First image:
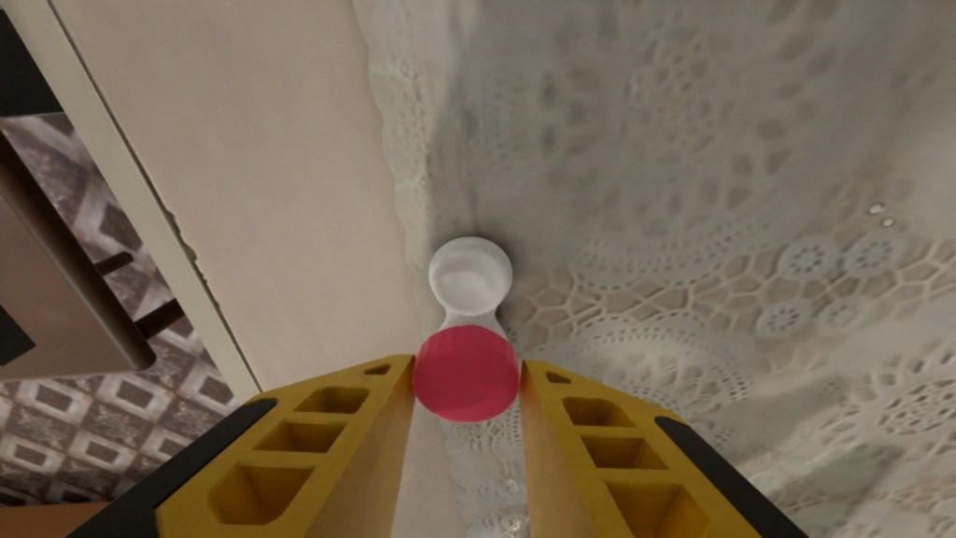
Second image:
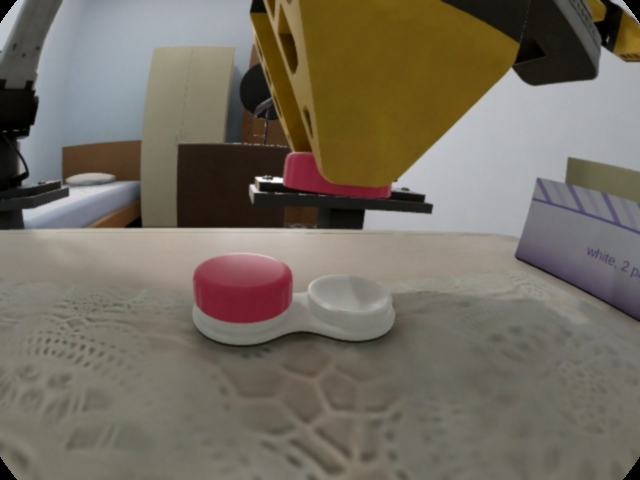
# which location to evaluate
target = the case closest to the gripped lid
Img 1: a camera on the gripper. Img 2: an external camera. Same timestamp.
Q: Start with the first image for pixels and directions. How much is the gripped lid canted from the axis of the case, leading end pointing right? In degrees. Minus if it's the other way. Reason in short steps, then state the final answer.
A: Leading end at (467, 366)
10 mm back along its center line: (465, 393)
If it were straight, that would be at (465, 394)
The difference has a component of 0.3 px left
At about 3.93 px/mm, that's 0.3 / 3.93 = 0.1 mm
Its rear end leans asin(0.1 / 10) = 1° that way, so its leading end points right
Answer: 1
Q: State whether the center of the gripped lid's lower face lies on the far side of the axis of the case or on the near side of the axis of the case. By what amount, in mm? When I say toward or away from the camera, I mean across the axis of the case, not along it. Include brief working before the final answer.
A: The first image: leading end at (467, 366), case at (469, 285)
The second image: leading end at (336, 189), case at (350, 291)
Let g be the gap along the axis, d the offset away from the first image's camera, and s the offset to the right in the first image
s ≈ 0.7 mm
In the first image it looks 22.6 mm out along the axis: 0.51 g + 0.86 d = 22.6
In the second image it looks 25.6 mm out along the axis: 0.89 g - 0.14 d - 0.42 s = 25.6
Solving: g = 30.4 mm, d = 8.3 mm
Answer: far side, 8.3 mm
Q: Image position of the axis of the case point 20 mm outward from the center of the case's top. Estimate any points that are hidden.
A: (467, 320)
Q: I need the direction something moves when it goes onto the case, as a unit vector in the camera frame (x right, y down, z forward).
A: [0.01, -0.47, 0.88]
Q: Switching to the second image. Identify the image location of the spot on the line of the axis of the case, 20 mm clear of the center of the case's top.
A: (360, 228)
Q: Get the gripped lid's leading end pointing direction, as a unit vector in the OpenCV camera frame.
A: [-0.10, 0.96, 0.27]
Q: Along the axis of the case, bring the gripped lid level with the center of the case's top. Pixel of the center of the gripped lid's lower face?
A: (324, 292)
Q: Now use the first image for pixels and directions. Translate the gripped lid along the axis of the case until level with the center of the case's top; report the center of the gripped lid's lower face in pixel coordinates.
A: (470, 304)
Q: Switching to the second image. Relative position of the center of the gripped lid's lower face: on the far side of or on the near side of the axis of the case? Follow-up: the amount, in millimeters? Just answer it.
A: near side, 2.9 mm
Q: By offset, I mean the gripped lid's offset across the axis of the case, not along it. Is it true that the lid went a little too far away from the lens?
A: No
